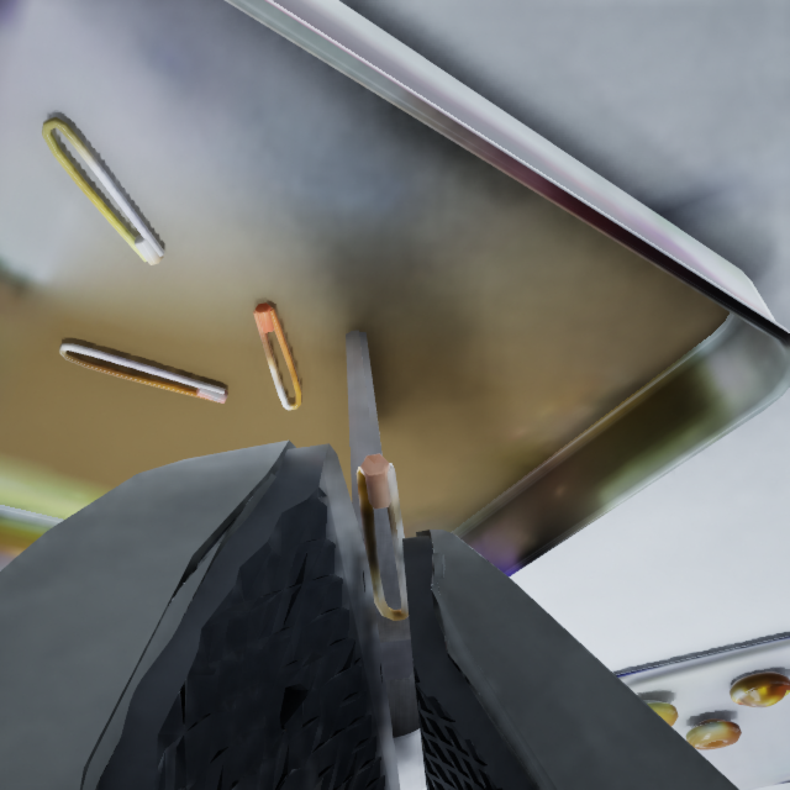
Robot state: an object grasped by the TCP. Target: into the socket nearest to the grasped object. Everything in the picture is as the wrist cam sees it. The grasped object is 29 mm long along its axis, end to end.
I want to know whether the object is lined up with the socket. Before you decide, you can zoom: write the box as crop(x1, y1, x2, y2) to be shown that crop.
crop(190, 490, 490, 790)
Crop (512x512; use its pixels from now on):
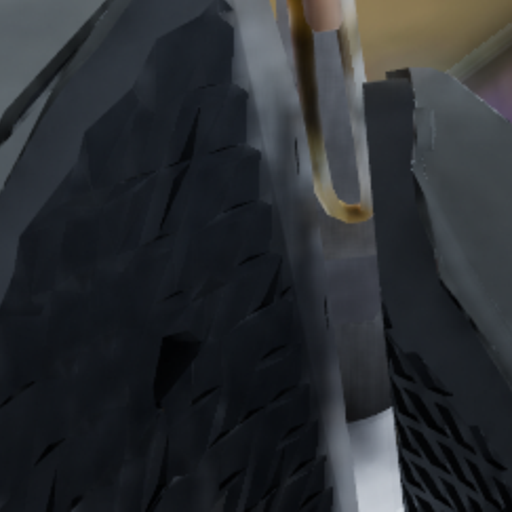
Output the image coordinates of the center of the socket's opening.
(330, 291)
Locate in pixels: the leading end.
(353, 218)
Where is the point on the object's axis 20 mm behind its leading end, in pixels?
(331, 55)
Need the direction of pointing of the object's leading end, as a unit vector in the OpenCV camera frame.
[0.06, 0.65, 0.76]
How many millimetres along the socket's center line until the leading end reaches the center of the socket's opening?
1 mm
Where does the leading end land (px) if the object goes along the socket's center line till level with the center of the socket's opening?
(354, 225)
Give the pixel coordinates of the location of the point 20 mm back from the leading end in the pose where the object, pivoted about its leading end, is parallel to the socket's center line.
(334, 56)
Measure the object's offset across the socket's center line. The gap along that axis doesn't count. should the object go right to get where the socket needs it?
no
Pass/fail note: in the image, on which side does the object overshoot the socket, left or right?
Right
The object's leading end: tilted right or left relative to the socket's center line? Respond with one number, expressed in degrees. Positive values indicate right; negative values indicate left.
0.5
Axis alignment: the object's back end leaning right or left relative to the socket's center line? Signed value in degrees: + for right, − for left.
-0.5
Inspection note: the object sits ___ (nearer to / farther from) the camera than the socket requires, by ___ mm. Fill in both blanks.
Farther from, 4 mm
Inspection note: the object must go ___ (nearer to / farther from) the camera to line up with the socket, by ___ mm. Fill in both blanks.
Nearer to, 4 mm
